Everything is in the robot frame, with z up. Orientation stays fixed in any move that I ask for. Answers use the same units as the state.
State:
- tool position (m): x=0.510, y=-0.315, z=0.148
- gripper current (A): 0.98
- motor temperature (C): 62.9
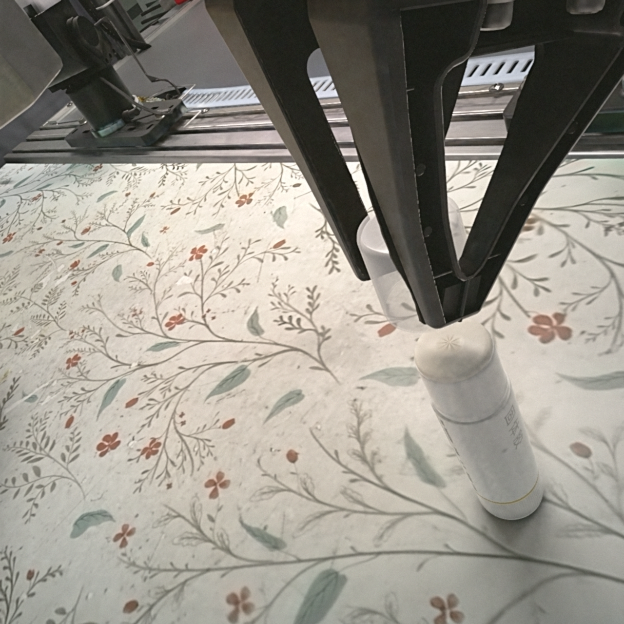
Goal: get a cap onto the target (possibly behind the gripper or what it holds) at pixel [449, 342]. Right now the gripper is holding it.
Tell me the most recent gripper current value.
0.98 A
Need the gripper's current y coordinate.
-0.315
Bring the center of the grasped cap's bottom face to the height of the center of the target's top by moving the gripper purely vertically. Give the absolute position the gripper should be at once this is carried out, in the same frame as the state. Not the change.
x=0.510, y=-0.315, z=0.129
